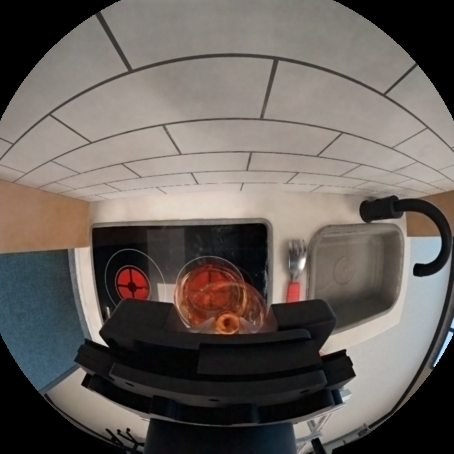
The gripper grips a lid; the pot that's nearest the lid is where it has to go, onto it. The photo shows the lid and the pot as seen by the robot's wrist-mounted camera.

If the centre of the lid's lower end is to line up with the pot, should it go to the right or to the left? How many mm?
left, 19.5 mm
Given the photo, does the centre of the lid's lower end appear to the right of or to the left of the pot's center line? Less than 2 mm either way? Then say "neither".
right
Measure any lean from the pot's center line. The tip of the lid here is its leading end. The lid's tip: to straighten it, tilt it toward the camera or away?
Toward, by 11.3°.
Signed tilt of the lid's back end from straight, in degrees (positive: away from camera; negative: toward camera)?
-11.3°
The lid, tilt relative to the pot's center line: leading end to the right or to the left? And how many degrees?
right, 2.3 degrees
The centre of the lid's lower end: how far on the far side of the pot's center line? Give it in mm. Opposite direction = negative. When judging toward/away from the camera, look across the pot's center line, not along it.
7.5
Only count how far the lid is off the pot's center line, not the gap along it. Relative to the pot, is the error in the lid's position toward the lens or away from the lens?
Away from the lens
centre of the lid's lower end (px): (227, 316)
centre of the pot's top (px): (211, 301)
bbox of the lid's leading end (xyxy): [188, 278, 266, 350]
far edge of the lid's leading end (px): (222, 350)
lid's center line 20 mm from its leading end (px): (227, 322)
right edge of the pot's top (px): (248, 305)
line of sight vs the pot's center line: 23.1 degrees
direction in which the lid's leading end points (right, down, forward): [0.02, 0.24, 0.97]
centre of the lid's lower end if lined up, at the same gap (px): (209, 308)
